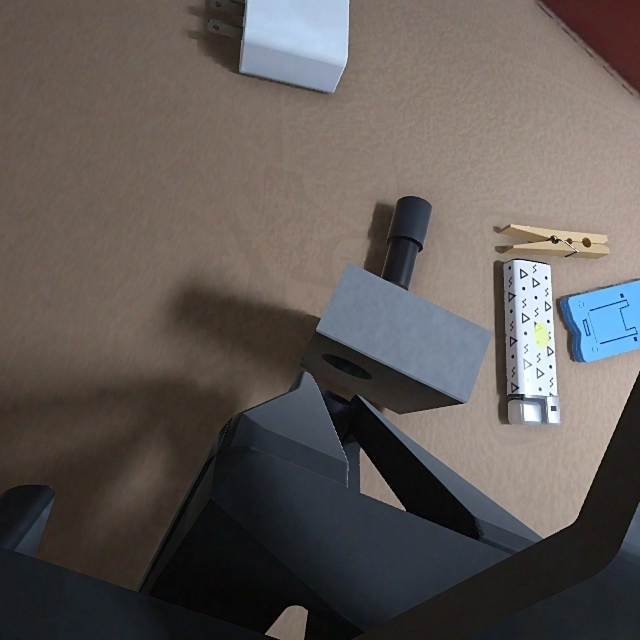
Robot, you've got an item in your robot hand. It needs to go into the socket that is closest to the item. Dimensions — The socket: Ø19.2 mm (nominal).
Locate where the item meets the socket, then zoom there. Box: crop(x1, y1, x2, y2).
crop(300, 310, 410, 420)
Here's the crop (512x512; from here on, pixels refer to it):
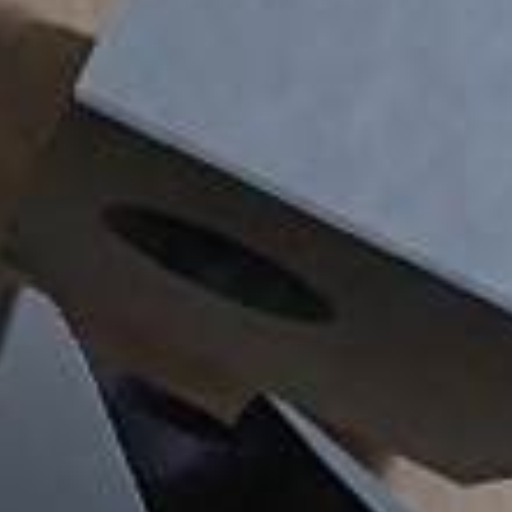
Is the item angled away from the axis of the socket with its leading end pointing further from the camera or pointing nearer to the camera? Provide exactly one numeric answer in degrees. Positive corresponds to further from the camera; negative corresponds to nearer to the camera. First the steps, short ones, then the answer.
If it were straight, the item would be seen about 82° from end-on
It's seen about 97° from end-on
Its tail end leans 97 - 82 = 15° further from the camera, so its leading end points nearer to the camera
Final answer: -15
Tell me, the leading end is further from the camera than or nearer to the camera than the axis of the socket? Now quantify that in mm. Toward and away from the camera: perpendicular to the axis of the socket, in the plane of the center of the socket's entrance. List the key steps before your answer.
Leading end at [146, 397], socket at [216, 265]
Gap along the axis ≈ 12.7 mm
Pushed straight in, it lands at [221, 233]
Its miss has a component of 30.6 px nearer to the camera
Scale that way ≈ 3.1 px/mm
Offset = 30.6 / 3.1 = 9.9 mm
Final answer: 9.9 mm nearer
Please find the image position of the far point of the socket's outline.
[205, 289]
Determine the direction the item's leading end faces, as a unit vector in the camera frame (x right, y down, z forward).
[0.42, -0.91, 0.02]
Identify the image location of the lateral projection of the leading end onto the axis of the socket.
[146, 419]
